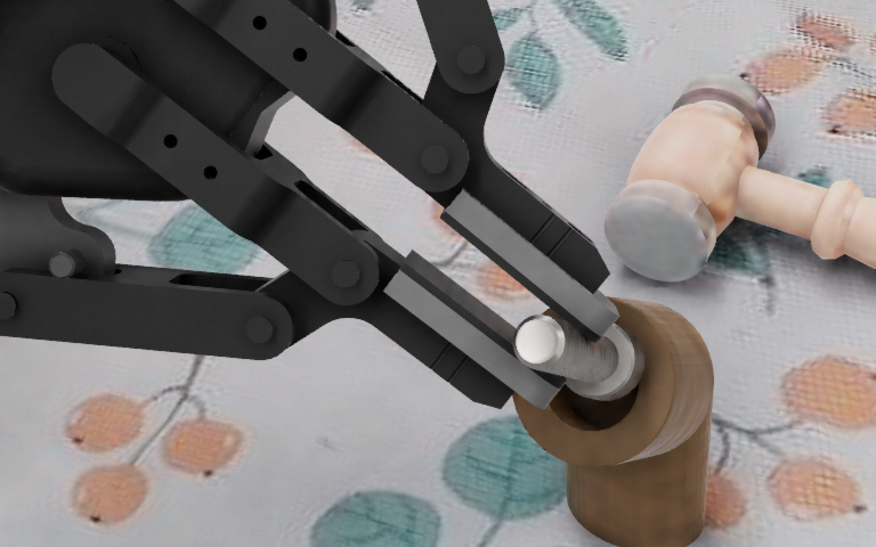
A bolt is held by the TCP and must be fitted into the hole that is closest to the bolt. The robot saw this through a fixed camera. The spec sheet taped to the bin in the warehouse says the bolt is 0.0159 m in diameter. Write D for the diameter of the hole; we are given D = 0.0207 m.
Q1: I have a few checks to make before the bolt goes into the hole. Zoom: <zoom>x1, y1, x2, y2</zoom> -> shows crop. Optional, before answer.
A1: <zoom>460, 250, 710, 500</zoom>
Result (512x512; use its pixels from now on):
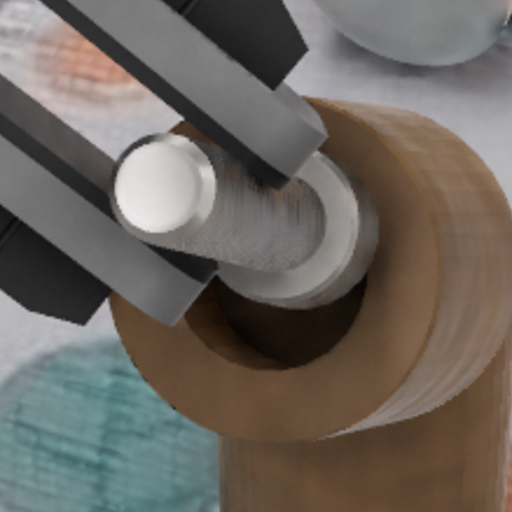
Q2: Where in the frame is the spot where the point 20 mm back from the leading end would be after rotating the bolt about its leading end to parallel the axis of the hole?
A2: [240, 231]
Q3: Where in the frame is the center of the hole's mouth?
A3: [268, 268]
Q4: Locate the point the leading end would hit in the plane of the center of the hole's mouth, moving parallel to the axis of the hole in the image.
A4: [309, 229]
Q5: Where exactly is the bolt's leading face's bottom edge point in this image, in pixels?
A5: [304, 309]
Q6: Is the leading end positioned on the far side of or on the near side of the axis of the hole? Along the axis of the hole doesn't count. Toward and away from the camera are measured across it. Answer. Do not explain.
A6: Near side
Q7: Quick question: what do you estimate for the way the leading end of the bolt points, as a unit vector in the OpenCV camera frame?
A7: [0.35, 0.13, 0.93]
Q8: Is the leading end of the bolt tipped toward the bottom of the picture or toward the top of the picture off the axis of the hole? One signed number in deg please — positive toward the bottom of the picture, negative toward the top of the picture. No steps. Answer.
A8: 4
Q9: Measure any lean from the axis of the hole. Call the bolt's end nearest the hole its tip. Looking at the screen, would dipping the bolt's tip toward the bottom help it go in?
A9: No
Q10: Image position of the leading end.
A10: [302, 230]
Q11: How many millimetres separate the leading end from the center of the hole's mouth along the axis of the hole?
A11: 2 mm
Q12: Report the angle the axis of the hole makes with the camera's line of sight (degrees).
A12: 18
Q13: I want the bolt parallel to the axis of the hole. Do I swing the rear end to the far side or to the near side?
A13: Far side
